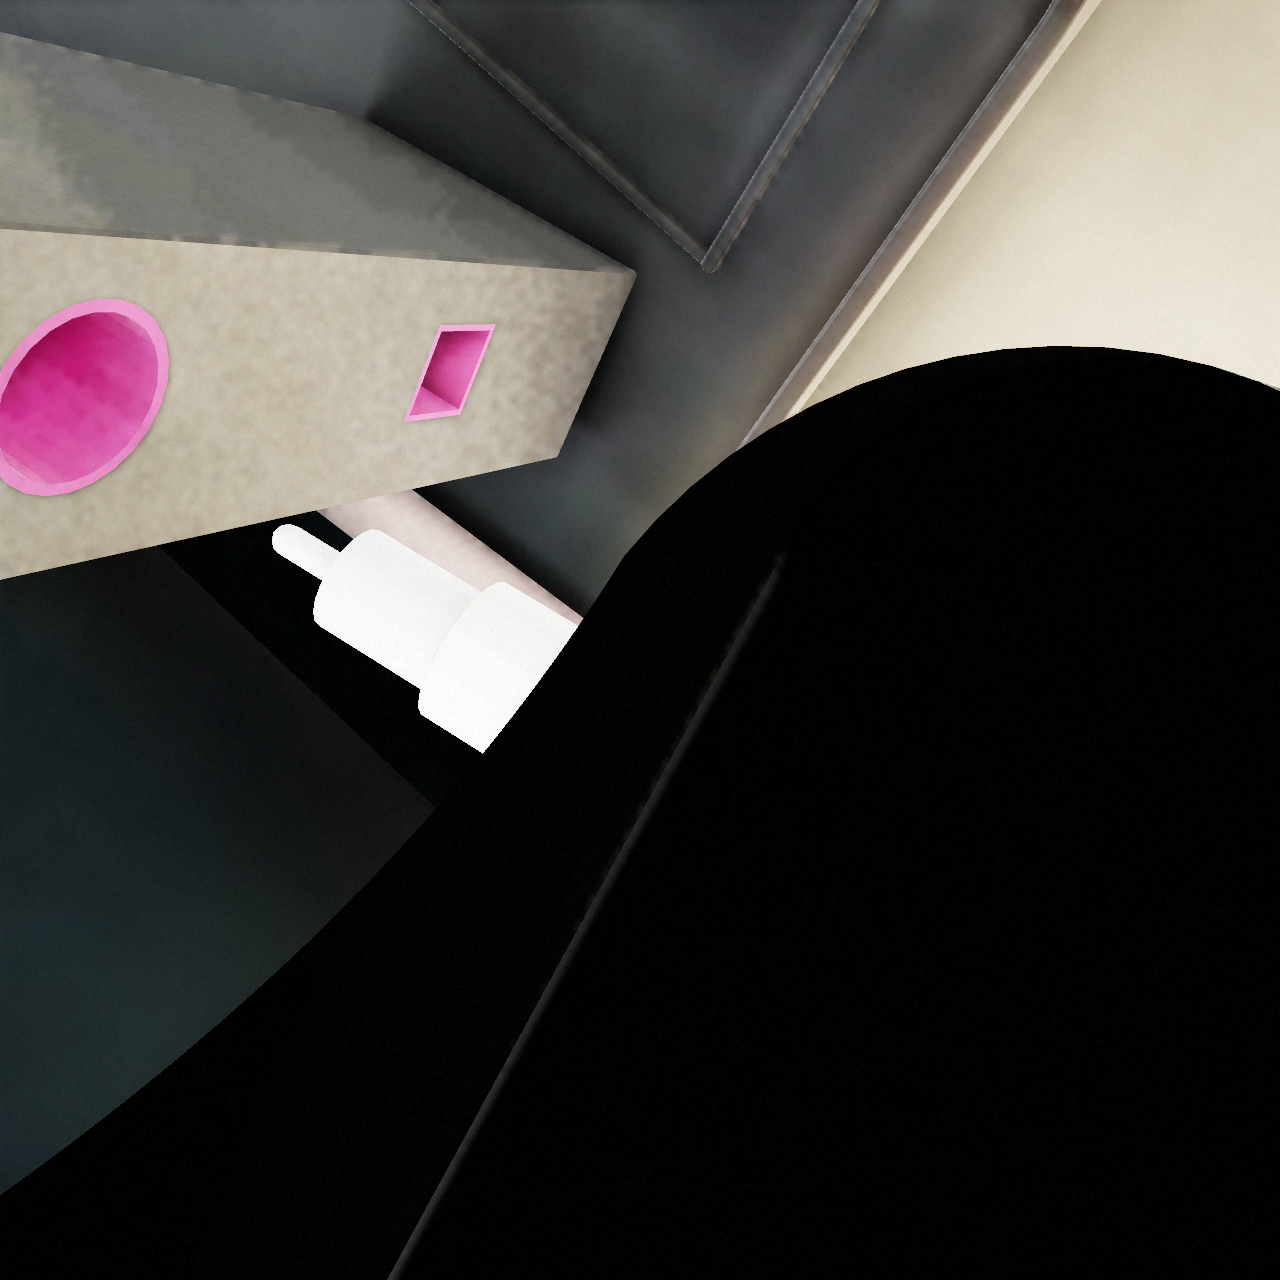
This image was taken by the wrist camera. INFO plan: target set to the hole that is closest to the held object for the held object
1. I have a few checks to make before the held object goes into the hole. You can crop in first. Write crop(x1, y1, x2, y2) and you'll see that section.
crop(0, 70, 700, 770)
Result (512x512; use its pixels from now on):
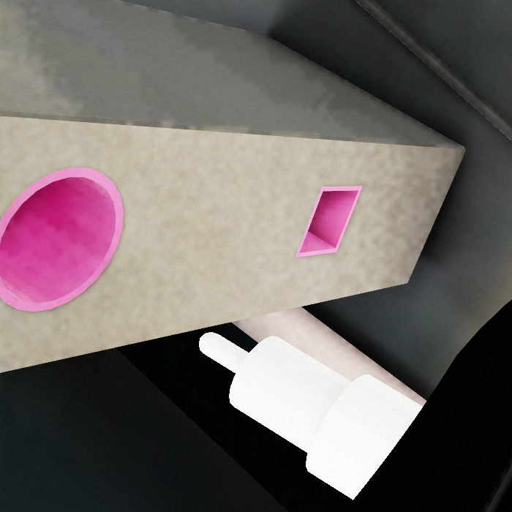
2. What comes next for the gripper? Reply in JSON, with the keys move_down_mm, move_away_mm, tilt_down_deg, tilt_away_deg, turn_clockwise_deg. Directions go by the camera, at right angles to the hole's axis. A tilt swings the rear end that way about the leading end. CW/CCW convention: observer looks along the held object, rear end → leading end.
{"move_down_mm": 0.0, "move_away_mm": -4.4, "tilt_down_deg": 3, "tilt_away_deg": -4, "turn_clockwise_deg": 0}
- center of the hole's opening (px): (60, 241)
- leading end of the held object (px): (201, 338)
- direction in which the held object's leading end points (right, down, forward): [-0.85, -0.51, 0.16]
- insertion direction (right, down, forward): [-0.82, -0.53, 0.23]
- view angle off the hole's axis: 51°
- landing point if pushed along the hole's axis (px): (83, 257)
